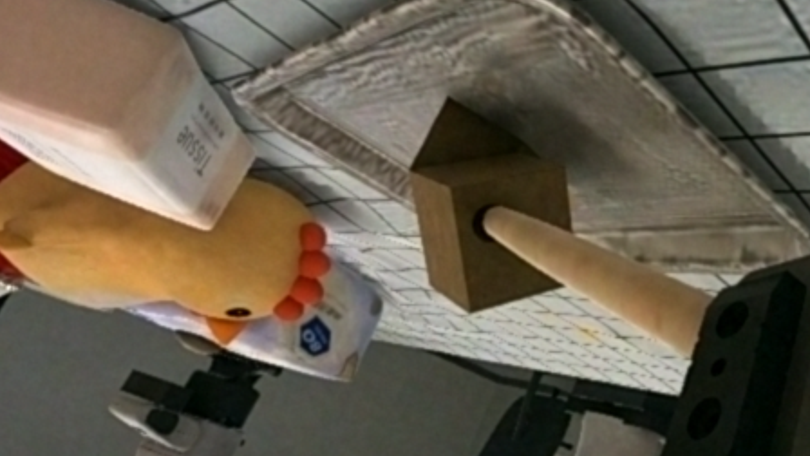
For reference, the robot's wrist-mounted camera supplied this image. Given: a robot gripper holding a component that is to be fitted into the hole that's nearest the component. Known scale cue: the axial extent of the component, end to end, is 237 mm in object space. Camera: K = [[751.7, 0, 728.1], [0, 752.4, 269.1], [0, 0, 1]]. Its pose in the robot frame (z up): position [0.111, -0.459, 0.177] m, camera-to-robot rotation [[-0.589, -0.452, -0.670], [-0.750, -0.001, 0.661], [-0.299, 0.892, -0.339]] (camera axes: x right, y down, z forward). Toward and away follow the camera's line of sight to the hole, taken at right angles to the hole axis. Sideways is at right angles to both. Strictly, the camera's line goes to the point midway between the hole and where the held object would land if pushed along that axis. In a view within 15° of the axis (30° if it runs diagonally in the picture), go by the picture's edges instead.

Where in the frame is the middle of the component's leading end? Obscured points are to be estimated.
(498, 221)
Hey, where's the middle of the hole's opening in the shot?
(492, 223)
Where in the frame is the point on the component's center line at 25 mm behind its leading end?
(517, 231)
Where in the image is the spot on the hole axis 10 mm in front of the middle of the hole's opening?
(503, 228)
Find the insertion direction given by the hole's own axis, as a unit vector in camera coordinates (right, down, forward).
[-0.64, -0.24, 0.73]
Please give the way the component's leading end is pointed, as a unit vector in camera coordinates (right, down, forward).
[-0.52, -0.19, 0.83]
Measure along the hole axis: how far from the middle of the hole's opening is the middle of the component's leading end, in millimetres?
4 mm
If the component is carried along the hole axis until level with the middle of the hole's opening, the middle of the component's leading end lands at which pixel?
(494, 219)
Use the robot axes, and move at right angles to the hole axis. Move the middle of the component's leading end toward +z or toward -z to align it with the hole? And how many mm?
2 mm +z
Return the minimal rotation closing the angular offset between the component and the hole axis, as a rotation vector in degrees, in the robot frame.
[2, -2, -9]
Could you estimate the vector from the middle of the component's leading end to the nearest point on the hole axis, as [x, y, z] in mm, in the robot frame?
[-0.2, 0.5, 1.6]
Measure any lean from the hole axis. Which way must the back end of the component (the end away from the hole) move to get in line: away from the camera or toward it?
Away from the camera
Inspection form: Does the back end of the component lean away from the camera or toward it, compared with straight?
The back end leans 9° toward the camera.
